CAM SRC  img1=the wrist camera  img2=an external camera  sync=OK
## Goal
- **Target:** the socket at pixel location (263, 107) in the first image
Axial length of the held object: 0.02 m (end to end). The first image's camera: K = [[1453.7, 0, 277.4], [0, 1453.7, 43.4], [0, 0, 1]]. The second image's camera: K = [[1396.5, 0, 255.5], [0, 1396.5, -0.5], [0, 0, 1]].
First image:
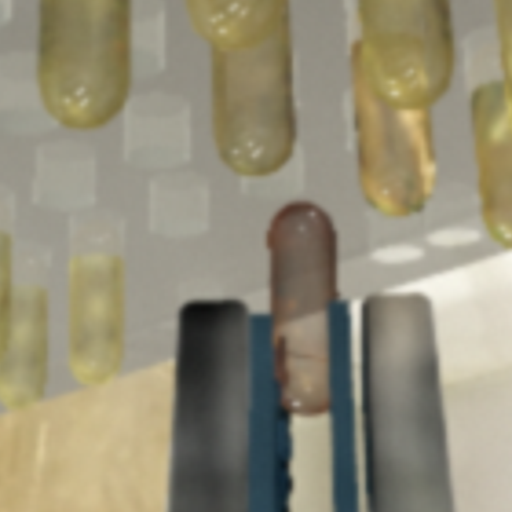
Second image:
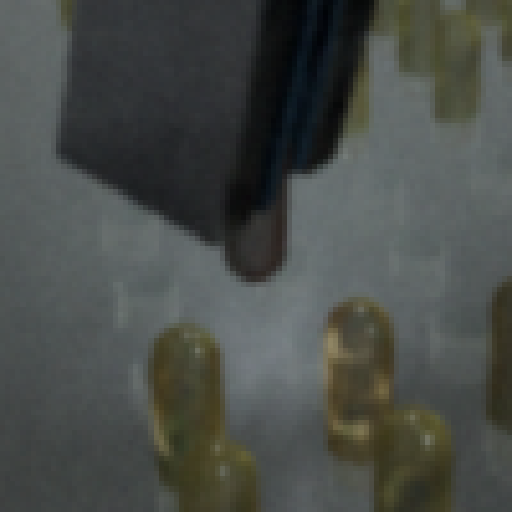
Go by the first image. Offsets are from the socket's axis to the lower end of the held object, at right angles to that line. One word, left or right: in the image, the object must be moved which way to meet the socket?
left
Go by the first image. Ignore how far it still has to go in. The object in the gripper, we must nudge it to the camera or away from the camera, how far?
To the camera, 5 mm.
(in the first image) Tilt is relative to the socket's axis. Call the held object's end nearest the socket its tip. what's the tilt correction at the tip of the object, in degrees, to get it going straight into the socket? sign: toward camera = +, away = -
+4°
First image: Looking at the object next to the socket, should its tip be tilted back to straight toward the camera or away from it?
Its tip should be tilted back toward the camera.
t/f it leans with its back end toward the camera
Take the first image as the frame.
true
